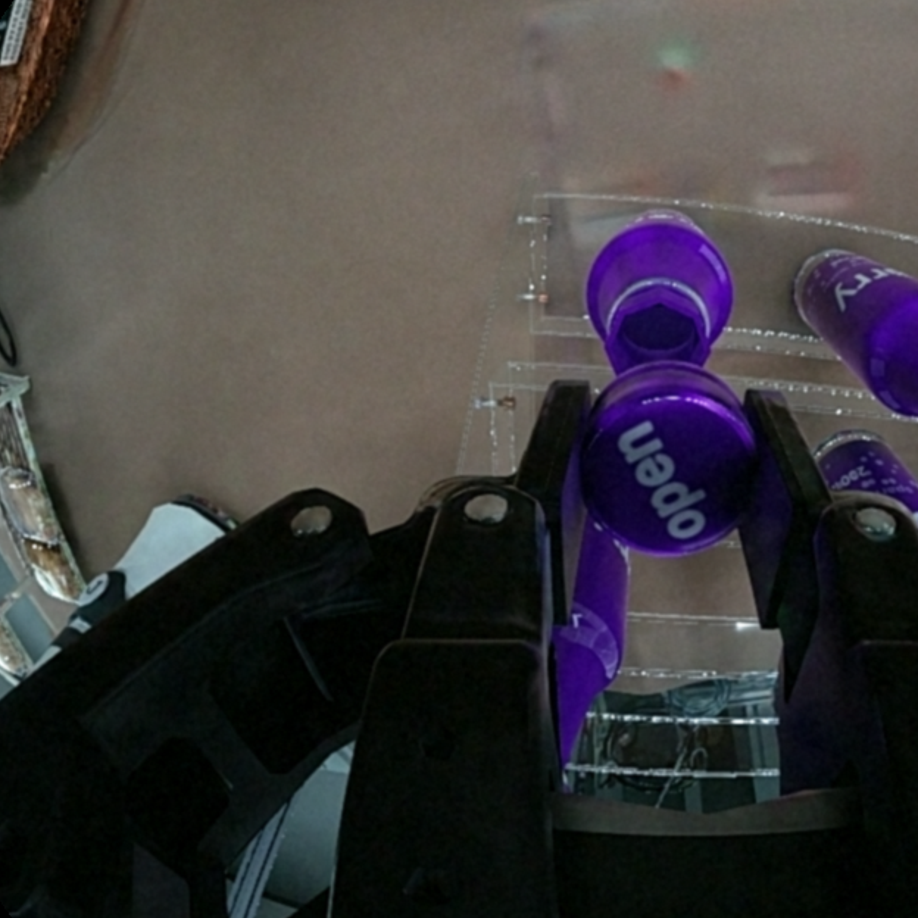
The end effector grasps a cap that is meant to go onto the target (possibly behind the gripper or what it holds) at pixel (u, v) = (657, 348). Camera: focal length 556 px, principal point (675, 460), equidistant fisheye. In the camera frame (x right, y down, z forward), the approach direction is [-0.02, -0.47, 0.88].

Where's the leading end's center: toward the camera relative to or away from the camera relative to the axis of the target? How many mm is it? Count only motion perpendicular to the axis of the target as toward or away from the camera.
away, 7.4 mm
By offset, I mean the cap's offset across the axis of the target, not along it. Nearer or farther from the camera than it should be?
farther
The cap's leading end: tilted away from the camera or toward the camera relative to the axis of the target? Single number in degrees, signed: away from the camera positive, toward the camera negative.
7
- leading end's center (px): (667, 441)
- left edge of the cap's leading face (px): (584, 442)
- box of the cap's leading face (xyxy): [585, 360, 748, 515]
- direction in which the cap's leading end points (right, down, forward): [-0.04, -0.36, 0.93]
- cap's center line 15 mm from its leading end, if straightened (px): (668, 484)
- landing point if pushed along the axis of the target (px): (666, 379)
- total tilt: 7 degrees
